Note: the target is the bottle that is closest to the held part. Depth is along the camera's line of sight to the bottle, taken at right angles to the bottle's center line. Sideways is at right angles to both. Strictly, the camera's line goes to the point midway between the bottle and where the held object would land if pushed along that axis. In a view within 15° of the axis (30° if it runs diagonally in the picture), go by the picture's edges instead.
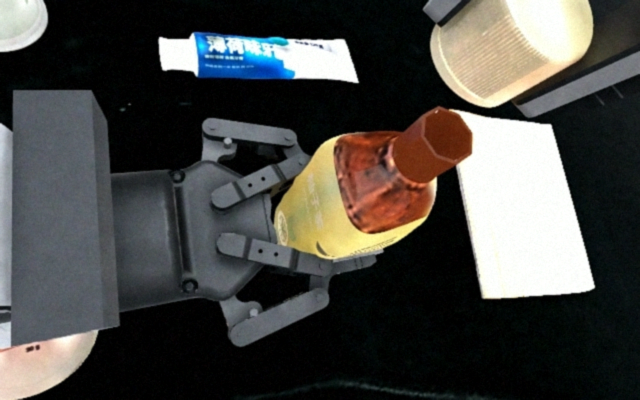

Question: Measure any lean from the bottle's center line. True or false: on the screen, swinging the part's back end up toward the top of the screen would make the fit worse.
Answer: False
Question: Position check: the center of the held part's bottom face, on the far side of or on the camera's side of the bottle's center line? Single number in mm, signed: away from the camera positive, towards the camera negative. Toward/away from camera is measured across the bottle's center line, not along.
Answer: -6.1
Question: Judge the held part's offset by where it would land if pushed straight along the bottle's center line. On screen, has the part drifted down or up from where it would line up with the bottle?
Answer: Up
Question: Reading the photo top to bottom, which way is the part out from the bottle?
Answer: Toward the top
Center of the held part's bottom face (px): (471, 59)
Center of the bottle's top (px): (447, 134)
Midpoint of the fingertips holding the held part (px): (506, 32)
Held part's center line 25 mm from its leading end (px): (551, 4)
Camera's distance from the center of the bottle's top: 14.7 cm
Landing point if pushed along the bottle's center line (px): (414, 112)
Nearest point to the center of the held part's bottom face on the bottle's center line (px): (512, 88)
